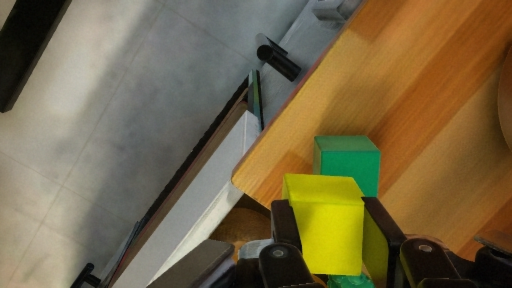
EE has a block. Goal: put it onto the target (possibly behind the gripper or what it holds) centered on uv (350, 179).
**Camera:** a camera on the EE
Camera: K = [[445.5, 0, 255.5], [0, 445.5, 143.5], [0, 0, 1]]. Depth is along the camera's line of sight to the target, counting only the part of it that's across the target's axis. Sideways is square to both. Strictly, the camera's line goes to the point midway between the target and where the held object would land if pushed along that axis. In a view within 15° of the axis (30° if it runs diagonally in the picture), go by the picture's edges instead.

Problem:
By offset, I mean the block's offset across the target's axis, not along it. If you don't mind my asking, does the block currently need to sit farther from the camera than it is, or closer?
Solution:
farther
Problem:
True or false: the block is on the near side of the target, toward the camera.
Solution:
True
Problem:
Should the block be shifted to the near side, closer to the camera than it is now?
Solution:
No
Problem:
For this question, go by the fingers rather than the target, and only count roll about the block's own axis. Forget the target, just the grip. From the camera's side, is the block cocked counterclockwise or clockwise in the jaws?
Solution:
clockwise
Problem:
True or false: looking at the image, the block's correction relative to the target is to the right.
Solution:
True
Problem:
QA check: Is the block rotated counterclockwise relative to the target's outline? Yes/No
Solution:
No
